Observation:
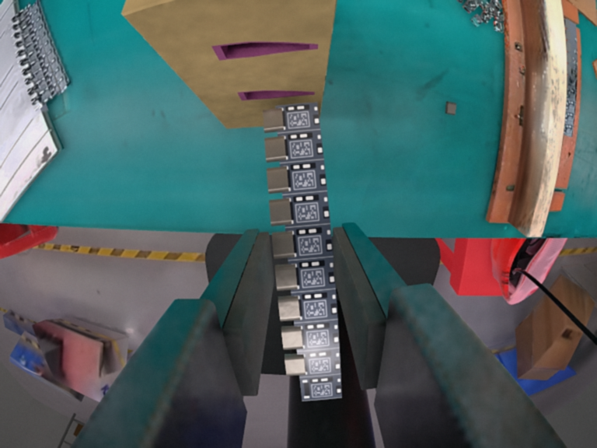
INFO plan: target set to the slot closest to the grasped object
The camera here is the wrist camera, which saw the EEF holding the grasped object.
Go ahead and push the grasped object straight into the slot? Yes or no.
No. Swing the grasped object's tail end 5° left and 3° away from the camera, pivoting on its leading end. Move the grasped object 5 mm left. Then slide it straight in.

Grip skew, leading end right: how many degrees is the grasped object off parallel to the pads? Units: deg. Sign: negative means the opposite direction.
-2

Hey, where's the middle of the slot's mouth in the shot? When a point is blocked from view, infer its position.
(276, 94)

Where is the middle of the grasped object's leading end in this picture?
(290, 104)

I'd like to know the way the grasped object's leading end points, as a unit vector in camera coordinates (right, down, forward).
[-0.10, -0.99, 0.03]

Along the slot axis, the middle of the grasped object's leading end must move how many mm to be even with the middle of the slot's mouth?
5 mm

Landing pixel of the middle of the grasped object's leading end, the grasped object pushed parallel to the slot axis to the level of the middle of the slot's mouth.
(290, 93)
